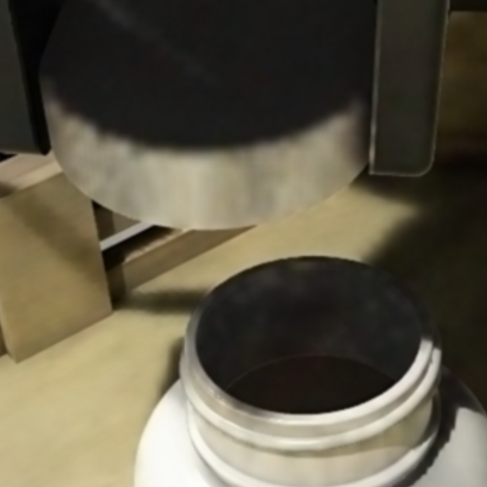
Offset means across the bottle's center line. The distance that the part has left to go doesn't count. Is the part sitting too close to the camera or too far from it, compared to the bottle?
Too close
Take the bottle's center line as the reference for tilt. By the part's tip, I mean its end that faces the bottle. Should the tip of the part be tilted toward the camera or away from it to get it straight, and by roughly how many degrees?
Toward the camera, 6°
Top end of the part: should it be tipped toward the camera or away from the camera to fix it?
away
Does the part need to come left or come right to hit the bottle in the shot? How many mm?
Right, 9.4 mm
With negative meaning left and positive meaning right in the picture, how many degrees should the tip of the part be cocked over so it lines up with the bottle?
2°
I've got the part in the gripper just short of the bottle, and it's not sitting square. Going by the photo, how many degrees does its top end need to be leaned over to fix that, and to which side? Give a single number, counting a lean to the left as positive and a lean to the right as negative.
2°
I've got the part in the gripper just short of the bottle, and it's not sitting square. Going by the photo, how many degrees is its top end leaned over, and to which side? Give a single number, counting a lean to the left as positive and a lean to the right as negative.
-2°
